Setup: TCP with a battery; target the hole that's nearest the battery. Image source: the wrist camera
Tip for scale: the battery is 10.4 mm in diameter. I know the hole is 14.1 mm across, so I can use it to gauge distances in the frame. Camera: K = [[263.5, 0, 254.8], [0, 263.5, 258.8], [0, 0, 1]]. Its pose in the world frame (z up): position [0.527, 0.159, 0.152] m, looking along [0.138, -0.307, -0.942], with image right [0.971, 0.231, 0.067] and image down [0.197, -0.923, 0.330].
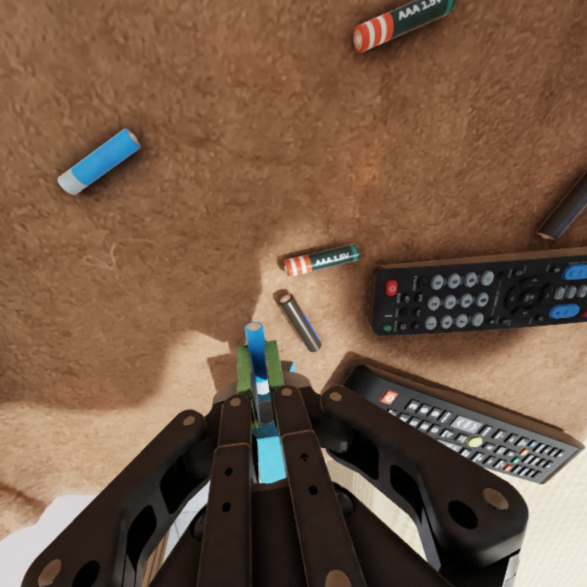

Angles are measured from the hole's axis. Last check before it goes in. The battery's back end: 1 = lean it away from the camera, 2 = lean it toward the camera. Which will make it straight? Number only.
2
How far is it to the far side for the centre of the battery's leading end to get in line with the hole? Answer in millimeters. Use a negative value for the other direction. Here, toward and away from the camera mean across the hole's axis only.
-8.5
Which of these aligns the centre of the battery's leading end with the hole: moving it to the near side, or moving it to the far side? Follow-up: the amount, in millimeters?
8.5 mm to the near side
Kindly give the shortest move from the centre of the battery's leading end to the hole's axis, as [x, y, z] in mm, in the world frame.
[-0.5, -0.2, 8.6]
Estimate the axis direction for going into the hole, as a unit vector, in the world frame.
[0.41, -0.91, 0.00]
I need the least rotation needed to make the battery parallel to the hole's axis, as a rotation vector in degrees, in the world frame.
[2, 1, 4]
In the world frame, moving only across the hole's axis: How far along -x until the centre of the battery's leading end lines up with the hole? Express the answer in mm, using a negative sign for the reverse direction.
0.5
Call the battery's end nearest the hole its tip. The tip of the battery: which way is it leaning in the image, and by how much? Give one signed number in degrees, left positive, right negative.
3.9°
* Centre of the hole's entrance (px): (266, 411)
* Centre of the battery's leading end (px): (263, 388)
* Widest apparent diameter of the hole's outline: 24 px
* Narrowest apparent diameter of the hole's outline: 21 px
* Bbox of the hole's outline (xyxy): [254, 401, 278, 423]
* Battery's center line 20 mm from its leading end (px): (259, 360)
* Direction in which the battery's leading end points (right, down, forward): [0.13, 0.94, 0.30]
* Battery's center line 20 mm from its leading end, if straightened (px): (256, 362)
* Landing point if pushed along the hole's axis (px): (265, 399)
